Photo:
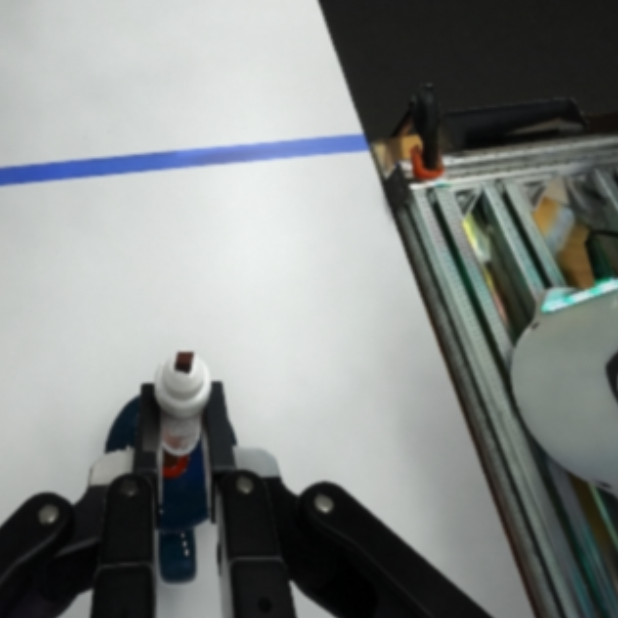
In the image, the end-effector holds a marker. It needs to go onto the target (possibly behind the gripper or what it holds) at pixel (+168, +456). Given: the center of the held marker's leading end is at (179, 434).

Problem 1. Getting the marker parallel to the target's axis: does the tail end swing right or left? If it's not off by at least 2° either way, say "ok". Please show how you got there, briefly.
Leading end at (179, 434)
50 mm back along its center line: (181, 410)
If it were straight, that would be at (179, 429)
The difference has a component of 1.0 px right
At about 2.7 px/mm, that's 1.0 / 2.7 = 0.4 mm
Its tail end leans asin(0.4 / 50) = 0° that way
Final answer: ok
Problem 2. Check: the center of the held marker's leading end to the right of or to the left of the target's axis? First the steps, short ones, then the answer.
Leading end at (179, 434), target at (168, 456)
Gap along the axis ≈ 4.0 mm
Pushed straight on, it lands at (179, 434)
Its miss has a component of 10.5 px right
Scale that way ≈ 2.15 px/mm
Offset = 10.5 / 2.15 = 4.9 mm
Final answer: Right
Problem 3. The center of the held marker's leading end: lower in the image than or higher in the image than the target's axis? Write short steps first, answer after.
Leading end at (179, 434), target at (168, 456)
Gap along the axis ≈ 4.0 mm
Pushed straight on, it lands at (179, 434)
Its miss has a component of 21.7 px toward the top of the picture
Scale that way ≈ 2.33 px/mm
Offset = 21.7 / 2.33 = 9.3 mm
Final answer: Higher
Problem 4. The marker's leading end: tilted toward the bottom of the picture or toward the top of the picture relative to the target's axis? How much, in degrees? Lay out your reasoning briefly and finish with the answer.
Leading end at (179, 434)
50 mm back along its center line: (181, 410)
If it were straight, that would be at (179, 429)
The difference has a component of 19.2 px toward the top of the picture
At about 2.88 px/mm, that's 19.2 / 2.88 = 6.7 mm
Its tail end leans asin(6.7 / 50) = 8° that way, so its leading end points toward the bottom of the picture
Final answer: Down, 8°
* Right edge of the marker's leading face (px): (198, 434)
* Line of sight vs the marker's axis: 10°
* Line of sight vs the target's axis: 1°
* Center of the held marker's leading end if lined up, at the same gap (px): (168, 456)
